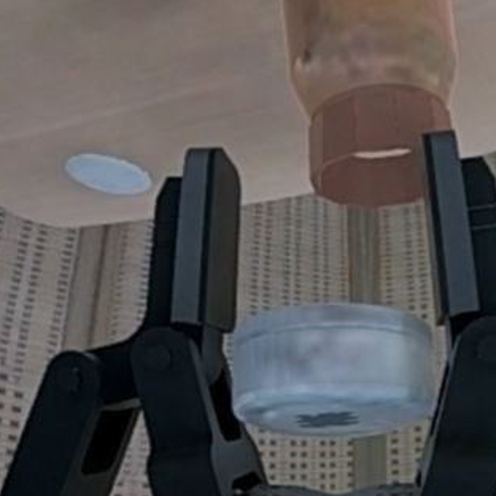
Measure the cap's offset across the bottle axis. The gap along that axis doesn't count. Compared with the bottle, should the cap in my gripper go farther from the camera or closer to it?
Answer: It should go farther from the camera.

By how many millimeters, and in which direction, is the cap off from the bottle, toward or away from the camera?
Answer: 3 mm toward the camera

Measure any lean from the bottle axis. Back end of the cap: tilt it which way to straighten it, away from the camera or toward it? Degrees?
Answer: Away from the camera, 11.2°

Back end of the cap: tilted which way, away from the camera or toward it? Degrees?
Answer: Toward the camera, 11.2°

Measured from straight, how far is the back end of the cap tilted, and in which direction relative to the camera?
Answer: 11.2°, toward the camera

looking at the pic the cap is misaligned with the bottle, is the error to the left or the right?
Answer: to the left
